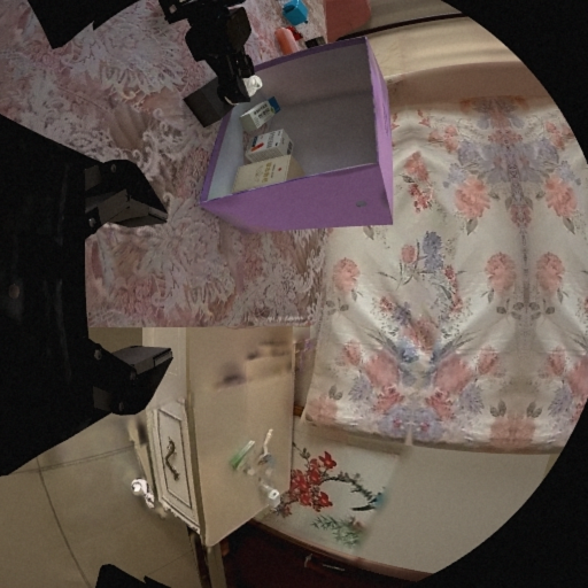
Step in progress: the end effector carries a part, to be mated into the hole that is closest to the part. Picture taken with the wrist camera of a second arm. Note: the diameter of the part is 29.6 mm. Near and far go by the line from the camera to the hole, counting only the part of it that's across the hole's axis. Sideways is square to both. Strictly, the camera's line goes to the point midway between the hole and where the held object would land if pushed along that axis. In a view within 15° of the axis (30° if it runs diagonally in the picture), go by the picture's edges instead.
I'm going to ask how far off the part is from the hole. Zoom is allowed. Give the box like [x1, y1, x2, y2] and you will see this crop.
[180, 40, 300, 160]
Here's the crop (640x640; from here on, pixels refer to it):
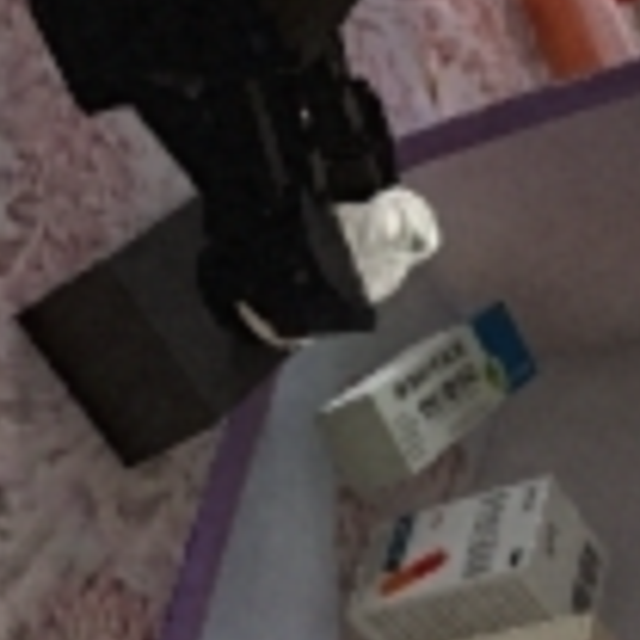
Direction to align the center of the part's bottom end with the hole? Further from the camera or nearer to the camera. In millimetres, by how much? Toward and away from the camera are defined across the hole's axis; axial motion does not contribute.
Hard to tell from this view: somewhere between 6.0 mm nearer and 7.0 mm further. A closer look or another angle would help.
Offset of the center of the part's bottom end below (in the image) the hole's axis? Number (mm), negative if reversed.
+8.7
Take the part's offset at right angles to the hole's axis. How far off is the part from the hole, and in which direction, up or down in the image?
8.7 mm down
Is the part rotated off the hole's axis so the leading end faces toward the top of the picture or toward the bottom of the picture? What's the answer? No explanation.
down
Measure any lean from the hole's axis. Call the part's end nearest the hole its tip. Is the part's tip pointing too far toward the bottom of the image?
Yes
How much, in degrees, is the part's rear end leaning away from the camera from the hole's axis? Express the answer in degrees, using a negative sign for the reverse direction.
-2
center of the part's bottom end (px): [270, 306]
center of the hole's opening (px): [240, 290]
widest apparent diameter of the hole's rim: 117 px
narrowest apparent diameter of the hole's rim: 73 px
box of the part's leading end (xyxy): [232, 265, 307, 348]
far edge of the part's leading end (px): [296, 292]
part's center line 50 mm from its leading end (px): [399, 227]
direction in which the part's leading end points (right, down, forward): [-0.80, 0.03, 0.60]
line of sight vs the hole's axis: 54°
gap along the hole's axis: 3.4 mm
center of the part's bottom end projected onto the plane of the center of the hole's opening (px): [261, 311]
